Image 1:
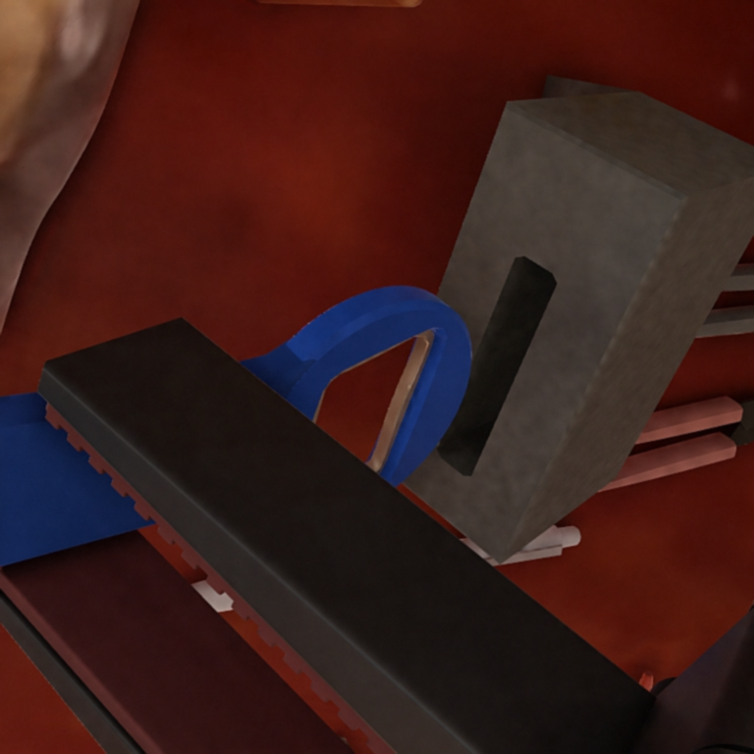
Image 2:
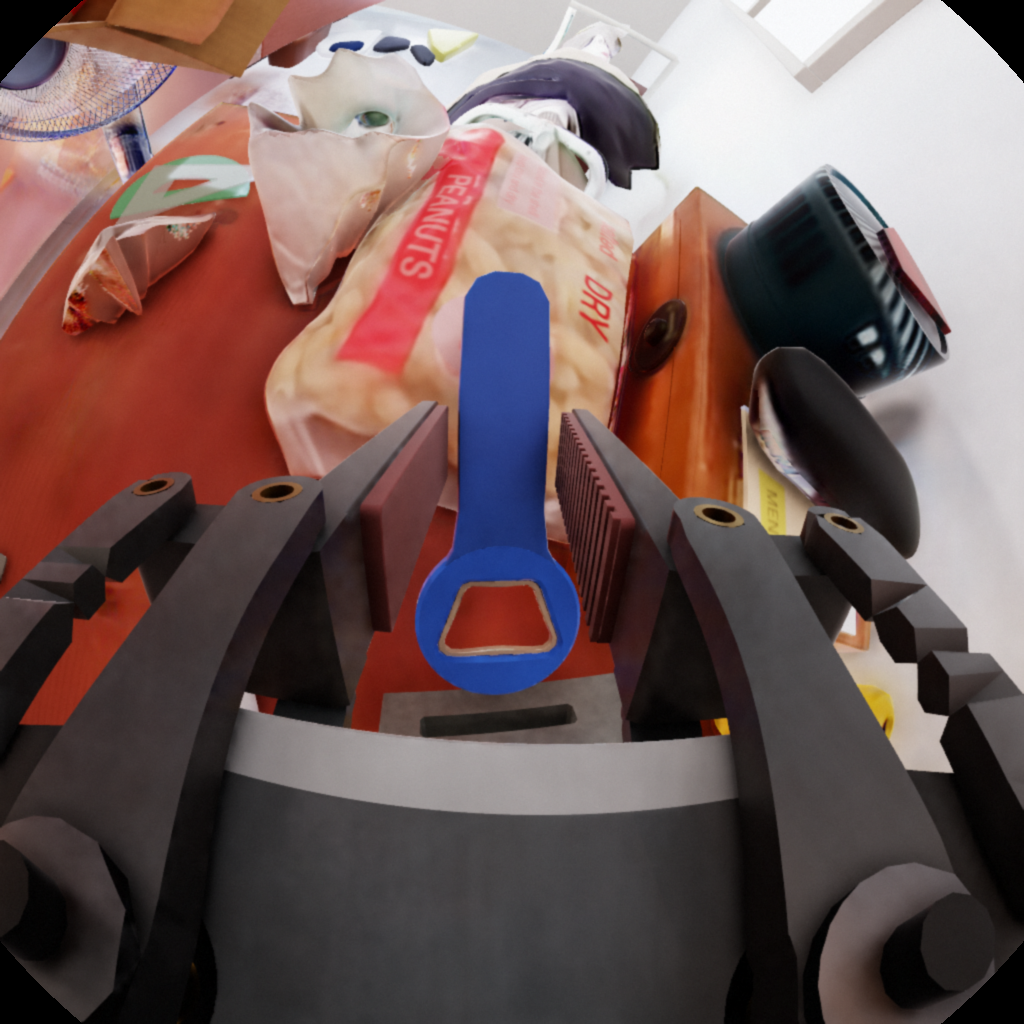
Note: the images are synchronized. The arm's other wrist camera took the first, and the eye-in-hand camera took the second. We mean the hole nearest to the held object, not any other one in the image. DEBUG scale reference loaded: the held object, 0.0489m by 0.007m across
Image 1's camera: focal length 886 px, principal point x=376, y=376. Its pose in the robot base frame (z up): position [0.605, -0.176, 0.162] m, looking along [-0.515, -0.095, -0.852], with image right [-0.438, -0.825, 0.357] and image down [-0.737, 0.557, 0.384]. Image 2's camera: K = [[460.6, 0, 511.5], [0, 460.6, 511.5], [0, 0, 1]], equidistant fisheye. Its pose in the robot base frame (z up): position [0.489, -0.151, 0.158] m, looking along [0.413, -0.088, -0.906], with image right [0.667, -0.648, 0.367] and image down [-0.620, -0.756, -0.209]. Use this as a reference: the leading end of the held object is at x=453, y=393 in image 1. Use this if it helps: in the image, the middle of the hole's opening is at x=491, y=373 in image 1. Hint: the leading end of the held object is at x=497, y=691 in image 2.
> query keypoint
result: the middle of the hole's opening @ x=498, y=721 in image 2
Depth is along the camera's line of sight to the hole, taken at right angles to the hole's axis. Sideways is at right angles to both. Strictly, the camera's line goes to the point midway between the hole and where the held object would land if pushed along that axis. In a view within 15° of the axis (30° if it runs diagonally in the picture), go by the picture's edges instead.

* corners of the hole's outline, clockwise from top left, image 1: x=517, y=251, x=559, y=277, x=469, y=480, x=435, y=453
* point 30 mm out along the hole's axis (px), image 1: x=400, y=416
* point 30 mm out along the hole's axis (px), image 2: x=496, y=649
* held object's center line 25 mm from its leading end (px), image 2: x=498, y=618
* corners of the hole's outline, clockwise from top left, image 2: x=420, y=716, x=571, y=703, x=578, y=722, x=419, y=737
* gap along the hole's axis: 13.8 mm
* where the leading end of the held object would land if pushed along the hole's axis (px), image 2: x=498, y=722
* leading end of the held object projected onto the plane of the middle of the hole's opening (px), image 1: x=492, y=374
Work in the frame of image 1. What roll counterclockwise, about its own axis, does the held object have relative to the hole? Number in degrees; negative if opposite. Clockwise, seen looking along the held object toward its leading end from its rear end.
1
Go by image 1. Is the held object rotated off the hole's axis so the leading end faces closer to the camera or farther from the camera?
closer
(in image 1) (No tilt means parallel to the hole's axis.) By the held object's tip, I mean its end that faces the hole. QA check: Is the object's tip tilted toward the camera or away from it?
The tip is tilted 3° toward the camera.
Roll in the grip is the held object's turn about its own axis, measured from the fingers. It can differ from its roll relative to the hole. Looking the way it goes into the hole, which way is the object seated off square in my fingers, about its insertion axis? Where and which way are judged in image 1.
Counterclockwise
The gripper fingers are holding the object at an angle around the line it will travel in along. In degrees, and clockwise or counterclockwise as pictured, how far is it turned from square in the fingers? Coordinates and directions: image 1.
8 degrees, counterclockwise
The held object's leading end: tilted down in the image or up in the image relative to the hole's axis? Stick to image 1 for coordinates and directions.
down
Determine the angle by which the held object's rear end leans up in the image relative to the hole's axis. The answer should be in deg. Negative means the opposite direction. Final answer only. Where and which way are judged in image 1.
9
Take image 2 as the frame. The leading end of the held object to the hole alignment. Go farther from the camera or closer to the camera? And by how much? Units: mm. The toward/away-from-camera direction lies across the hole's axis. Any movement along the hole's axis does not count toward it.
0.2 mm farther
